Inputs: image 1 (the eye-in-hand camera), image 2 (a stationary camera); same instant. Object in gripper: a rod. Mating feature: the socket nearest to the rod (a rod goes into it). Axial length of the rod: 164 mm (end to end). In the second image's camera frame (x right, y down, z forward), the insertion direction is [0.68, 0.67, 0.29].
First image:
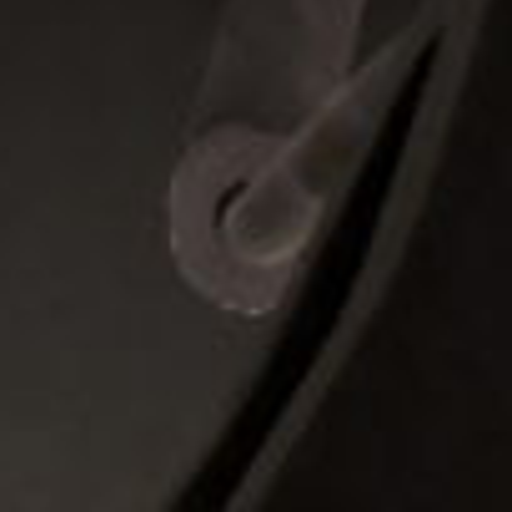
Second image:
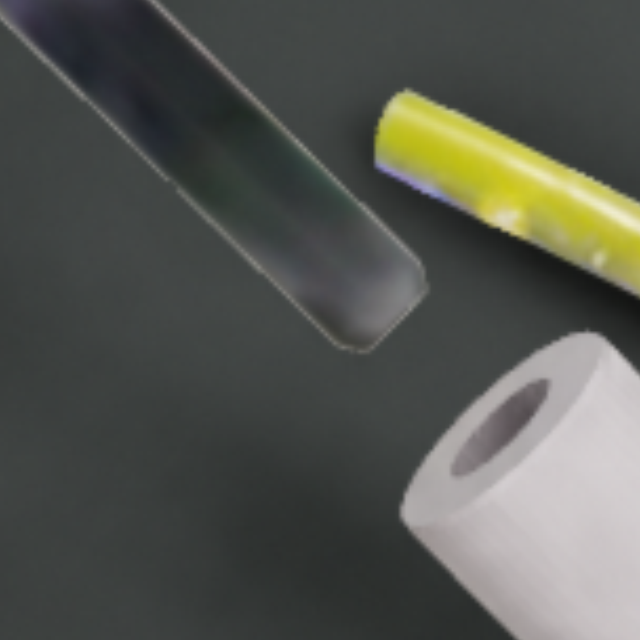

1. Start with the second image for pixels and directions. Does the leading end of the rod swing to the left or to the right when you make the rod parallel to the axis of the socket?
Left
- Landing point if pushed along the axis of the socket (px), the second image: [501, 430]
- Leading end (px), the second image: [396, 321]
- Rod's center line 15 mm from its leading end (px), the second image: [232, 160]
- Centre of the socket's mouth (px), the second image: [500, 427]
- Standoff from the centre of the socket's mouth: 10.3 mm
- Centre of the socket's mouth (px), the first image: [255, 220]
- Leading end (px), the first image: [255, 233]
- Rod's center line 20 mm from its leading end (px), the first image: [295, 197]
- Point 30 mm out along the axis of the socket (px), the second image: [185, 100]
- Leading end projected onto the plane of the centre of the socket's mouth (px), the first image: [251, 225]
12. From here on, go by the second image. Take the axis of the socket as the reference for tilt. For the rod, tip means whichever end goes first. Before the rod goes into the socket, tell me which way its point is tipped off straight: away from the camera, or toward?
Toward
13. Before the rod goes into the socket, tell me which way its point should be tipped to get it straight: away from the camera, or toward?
Away
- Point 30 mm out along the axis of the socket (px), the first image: [270, 243]
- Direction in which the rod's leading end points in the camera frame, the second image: [0.72, 0.70, 0.03]
